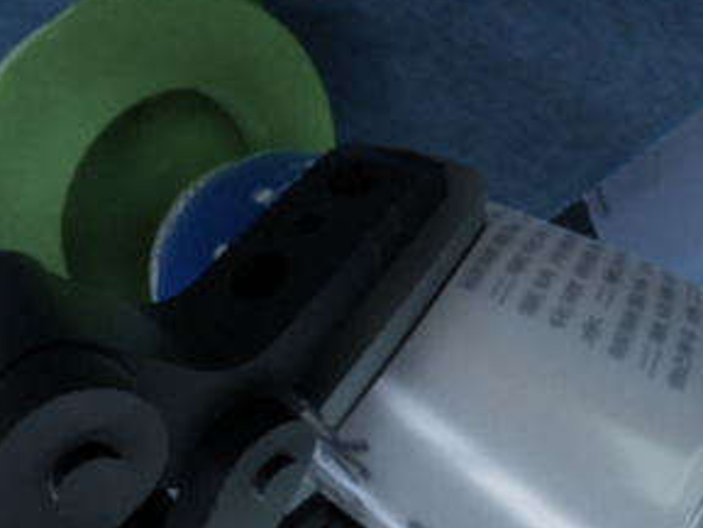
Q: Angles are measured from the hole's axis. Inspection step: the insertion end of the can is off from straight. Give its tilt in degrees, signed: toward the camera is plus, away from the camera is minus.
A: -2°
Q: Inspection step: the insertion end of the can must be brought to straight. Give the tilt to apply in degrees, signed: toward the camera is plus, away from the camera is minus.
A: 2°
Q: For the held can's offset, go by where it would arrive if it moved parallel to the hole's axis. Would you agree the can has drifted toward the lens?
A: No
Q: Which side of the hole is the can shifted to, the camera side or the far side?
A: The far side, 15 mm.
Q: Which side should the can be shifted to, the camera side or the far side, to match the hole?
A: The camera side, 15 mm.
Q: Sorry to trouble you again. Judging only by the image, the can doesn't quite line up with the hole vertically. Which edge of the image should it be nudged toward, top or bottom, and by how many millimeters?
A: Top, 2 mm
